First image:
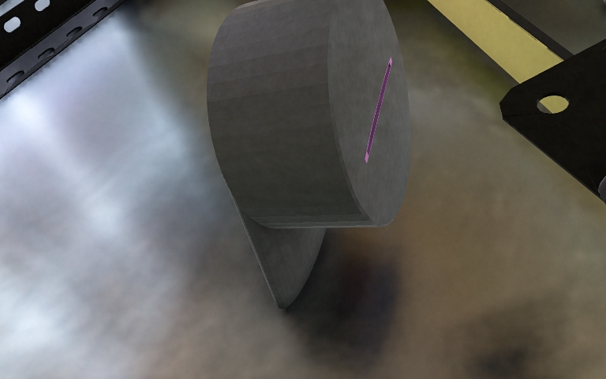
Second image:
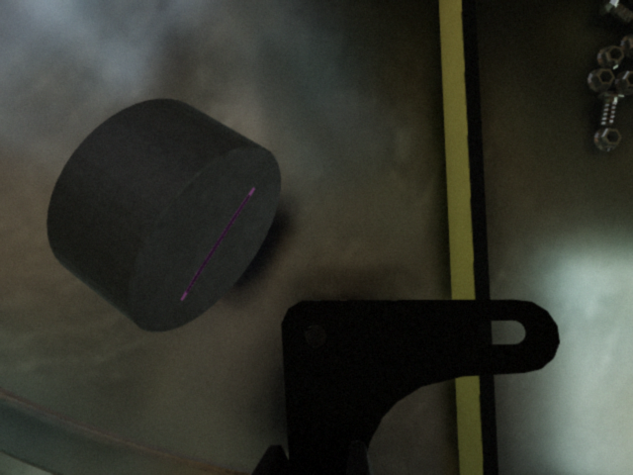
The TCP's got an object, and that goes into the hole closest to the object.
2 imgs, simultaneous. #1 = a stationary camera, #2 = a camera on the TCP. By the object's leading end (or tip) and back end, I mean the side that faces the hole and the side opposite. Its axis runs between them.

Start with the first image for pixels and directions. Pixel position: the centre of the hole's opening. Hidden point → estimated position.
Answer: [379, 104]
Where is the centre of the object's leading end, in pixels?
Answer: [499, 103]
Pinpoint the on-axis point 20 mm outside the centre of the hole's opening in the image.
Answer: [455, 94]
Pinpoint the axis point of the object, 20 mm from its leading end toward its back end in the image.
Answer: [596, 104]
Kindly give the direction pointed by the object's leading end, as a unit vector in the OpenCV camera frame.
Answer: [-0.84, -0.10, 0.53]
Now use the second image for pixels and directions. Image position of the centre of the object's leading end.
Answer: [288, 308]
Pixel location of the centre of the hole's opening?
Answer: [217, 243]
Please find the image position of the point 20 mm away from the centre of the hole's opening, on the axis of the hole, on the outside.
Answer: [267, 277]
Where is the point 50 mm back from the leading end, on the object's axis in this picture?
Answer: [419, 438]
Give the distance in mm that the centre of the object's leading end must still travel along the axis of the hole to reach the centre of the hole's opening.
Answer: 30.2 mm
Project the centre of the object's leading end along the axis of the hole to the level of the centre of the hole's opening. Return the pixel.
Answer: [211, 255]
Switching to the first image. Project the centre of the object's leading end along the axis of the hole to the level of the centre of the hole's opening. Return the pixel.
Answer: [377, 118]
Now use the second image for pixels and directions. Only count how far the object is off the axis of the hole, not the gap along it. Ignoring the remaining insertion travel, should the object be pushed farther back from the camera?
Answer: No.
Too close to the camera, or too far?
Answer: Too far.
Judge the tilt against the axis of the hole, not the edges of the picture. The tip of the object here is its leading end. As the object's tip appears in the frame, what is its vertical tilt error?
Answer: Tip tilted up
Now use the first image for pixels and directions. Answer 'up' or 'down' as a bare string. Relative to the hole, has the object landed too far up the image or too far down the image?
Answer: down
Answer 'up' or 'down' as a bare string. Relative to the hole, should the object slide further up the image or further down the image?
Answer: up
